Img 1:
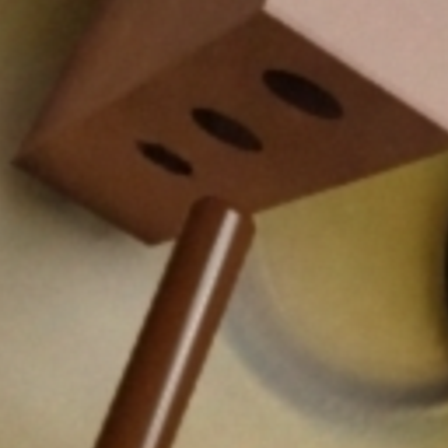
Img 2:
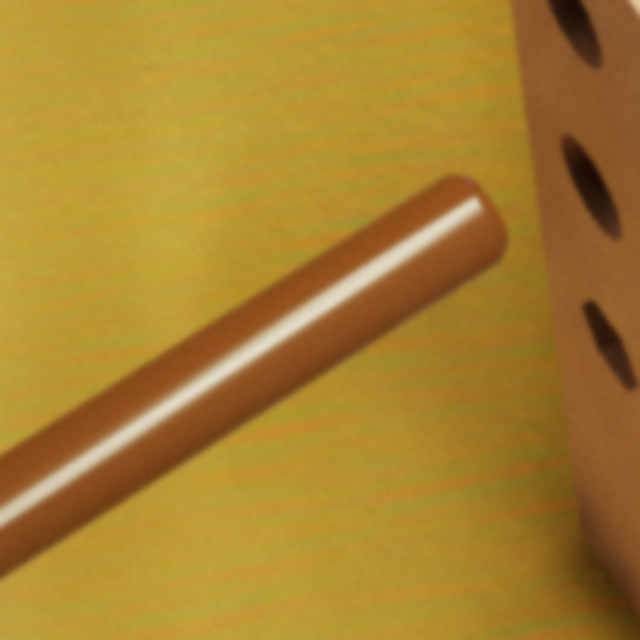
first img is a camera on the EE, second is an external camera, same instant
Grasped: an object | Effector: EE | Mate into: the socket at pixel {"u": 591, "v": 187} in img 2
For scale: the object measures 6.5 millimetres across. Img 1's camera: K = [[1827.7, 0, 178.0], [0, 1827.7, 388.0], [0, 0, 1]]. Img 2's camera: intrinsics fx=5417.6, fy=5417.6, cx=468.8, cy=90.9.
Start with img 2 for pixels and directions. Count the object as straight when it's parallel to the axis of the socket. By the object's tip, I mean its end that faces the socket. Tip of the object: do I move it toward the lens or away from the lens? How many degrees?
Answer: Toward the lens, 4°
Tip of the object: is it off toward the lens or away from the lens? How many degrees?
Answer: Away from the lens, 4°
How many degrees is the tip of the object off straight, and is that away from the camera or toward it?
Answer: 4°, away from the camera
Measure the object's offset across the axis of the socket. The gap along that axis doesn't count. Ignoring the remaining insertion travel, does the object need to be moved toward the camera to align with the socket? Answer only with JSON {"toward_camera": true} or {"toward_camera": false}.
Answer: {"toward_camera": false}
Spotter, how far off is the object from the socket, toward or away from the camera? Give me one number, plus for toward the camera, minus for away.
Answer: +6 mm
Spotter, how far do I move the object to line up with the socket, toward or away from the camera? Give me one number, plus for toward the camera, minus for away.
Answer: -6 mm
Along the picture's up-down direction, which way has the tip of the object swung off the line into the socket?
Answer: Upward
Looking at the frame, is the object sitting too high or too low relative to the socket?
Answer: Too high
